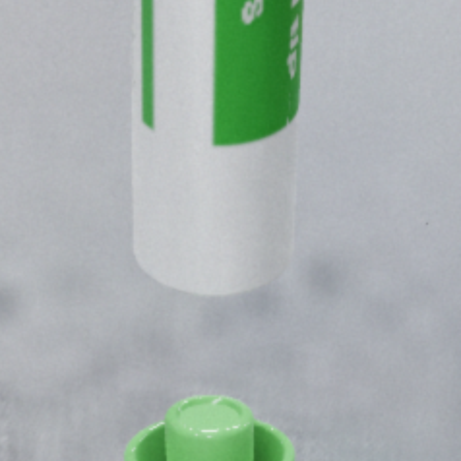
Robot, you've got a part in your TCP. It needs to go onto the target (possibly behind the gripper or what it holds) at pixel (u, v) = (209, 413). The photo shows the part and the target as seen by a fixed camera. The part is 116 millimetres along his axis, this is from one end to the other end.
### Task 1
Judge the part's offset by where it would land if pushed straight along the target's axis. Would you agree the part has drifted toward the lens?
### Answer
No
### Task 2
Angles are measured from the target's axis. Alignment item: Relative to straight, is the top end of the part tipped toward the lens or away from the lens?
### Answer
The top end is tipped 11° toward the lens.
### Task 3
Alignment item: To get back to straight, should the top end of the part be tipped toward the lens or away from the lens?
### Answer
The top end should be tipped 11° away from the lens.
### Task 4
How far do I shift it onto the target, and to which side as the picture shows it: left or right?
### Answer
0.6 mm to the left
